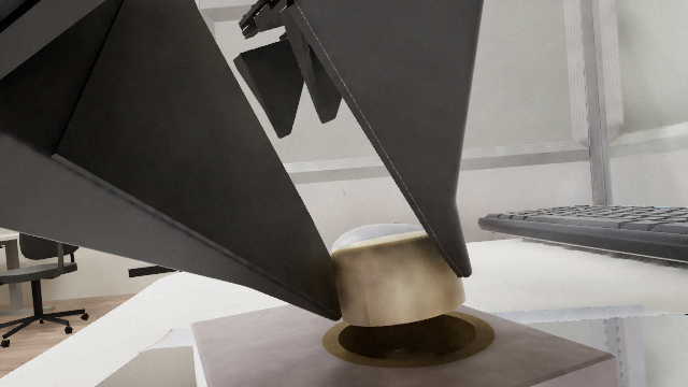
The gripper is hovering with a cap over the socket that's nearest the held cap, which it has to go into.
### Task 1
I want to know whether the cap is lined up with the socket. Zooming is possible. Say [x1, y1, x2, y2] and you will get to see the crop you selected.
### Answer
[290, 117, 560, 387]
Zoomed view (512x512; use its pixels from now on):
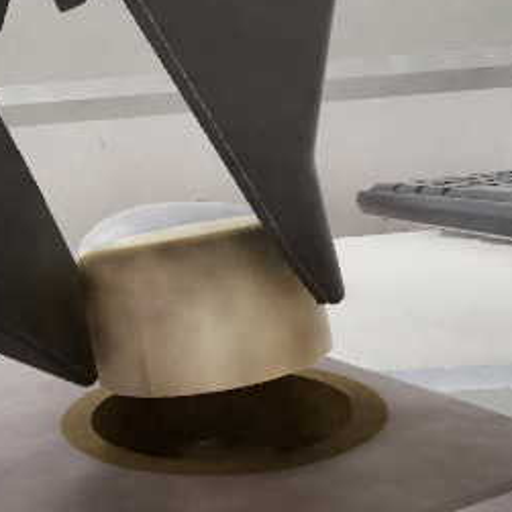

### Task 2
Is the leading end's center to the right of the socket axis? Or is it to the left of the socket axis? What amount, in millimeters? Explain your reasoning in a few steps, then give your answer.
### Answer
Leading end at (214, 362), socket at (219, 408)
Gap along the axis ≈ 6.2 mm
Pushed straight in, it lands at (218, 410)
Its miss has a component of 1.3 px to the left
Scale that way ≈ 7.89 px/mm
Offset = 1.3 / 7.89 = 0.2 mm
=> left, 0.2 mm

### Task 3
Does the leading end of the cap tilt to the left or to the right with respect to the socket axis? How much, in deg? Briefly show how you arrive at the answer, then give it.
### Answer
Leading end at (214, 362)
10 mm back along its center line: (199, 284)
If it were straight, that would be at (207, 283)
The difference has a component of 8.3 px to the left
At about 7.89 px/mm, that's 8.3 / 7.89 = 1.1 mm
Its tail end leans asin(1.1 / 10) = 6° that way, so its leading end points to the right
=> right, 6°
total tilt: 7°
